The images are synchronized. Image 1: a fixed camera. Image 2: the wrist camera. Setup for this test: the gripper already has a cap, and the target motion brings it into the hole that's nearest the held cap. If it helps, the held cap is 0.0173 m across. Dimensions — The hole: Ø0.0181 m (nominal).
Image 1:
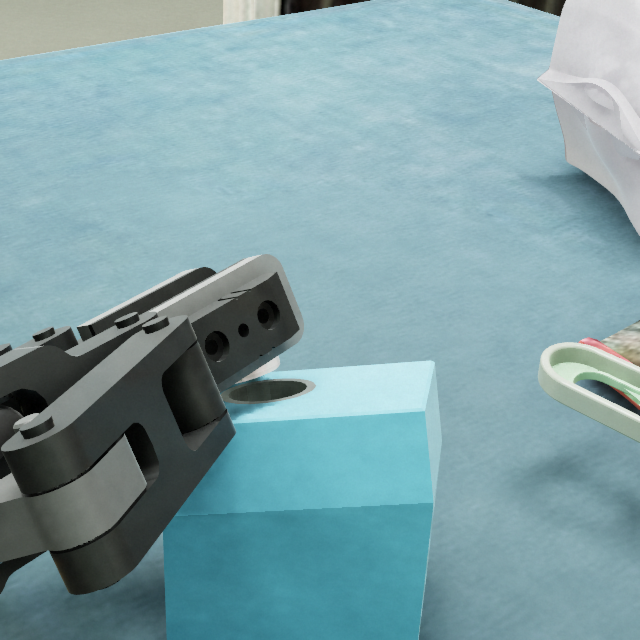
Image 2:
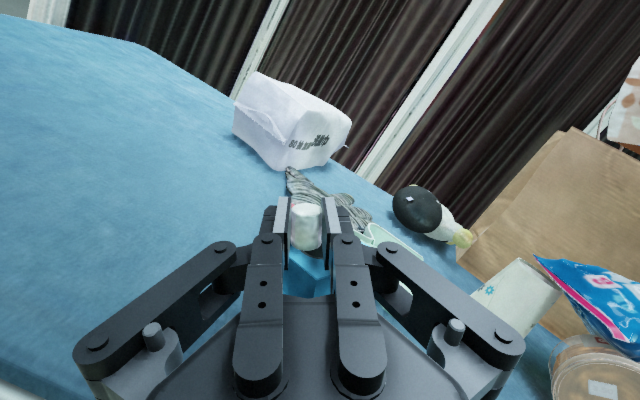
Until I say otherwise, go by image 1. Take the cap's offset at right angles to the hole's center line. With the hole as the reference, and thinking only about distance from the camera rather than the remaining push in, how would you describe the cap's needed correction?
Closer to the camera
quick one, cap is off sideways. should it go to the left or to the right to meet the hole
to the right
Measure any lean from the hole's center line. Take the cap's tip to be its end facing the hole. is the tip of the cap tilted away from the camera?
no
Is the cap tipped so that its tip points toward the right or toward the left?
Its tip points toward the right.
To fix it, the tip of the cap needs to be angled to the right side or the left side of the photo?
It needs to be angled to the left side.
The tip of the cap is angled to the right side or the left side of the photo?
It is angled to the right side.
